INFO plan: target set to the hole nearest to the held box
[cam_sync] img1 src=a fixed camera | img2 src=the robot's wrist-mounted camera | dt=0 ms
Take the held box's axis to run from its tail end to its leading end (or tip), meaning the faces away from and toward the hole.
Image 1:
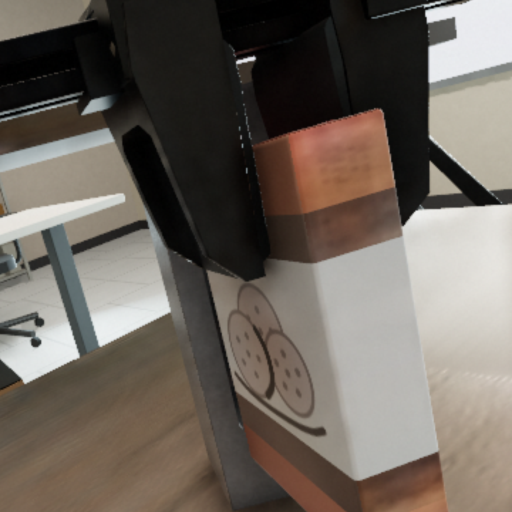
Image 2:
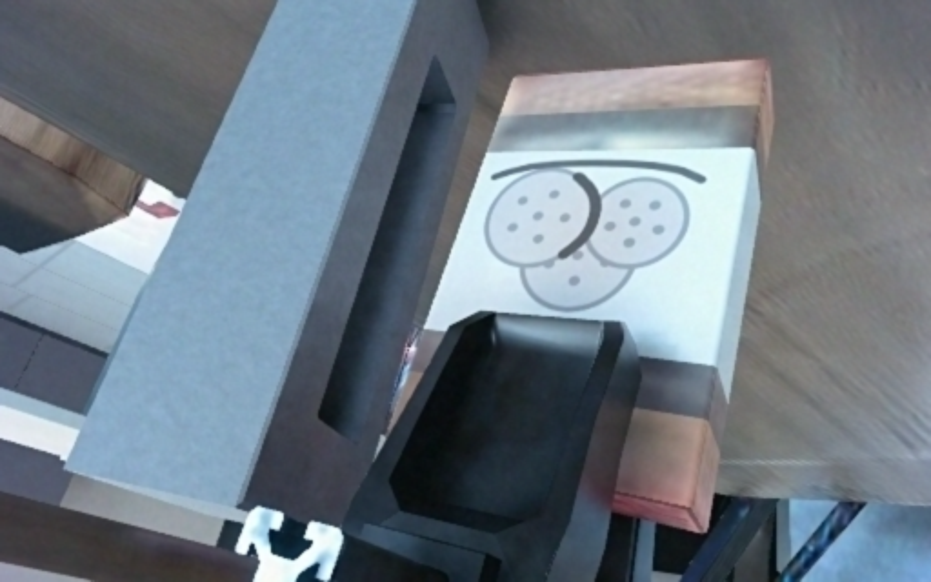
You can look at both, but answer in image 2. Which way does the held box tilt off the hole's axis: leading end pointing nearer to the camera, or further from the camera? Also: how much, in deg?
further, 9°

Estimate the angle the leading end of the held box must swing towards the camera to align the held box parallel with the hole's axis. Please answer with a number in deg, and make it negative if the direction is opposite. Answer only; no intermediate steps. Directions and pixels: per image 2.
9

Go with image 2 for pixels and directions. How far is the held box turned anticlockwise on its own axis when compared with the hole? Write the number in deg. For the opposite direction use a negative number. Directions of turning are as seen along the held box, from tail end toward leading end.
-1

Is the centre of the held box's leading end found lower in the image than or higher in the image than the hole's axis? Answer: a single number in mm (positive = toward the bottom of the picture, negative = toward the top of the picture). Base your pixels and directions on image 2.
2.9

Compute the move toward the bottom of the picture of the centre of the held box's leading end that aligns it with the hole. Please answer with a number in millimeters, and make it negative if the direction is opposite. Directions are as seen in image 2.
-2.9

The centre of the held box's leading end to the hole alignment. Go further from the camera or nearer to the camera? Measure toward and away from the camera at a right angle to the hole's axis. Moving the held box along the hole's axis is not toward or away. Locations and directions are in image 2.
nearer

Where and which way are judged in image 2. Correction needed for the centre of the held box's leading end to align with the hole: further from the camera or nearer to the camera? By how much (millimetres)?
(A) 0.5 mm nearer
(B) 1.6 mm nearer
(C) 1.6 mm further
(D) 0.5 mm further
B
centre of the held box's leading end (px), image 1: (247, 313)
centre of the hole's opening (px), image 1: (241, 302)
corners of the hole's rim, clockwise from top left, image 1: (179, 171), (243, 153), (296, 416), (240, 431)
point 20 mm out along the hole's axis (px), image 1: (268, 324)
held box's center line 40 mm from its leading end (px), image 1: (353, 353)
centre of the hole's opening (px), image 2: (399, 235)
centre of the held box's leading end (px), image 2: (472, 256)
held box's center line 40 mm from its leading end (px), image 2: (696, 271)
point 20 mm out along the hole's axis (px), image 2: (500, 242)
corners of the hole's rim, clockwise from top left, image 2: (434, 50), (457, 107), (358, 446), (316, 418)
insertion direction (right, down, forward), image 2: [-0.94, -0.08, 0.34]
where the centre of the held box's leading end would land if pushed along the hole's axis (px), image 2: (401, 251)
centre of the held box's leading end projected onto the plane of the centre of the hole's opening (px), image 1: (230, 299)

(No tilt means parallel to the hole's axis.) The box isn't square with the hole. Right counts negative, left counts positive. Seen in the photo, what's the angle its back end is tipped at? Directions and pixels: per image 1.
-7°

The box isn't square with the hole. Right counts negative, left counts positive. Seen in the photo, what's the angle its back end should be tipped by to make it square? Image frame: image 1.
7°
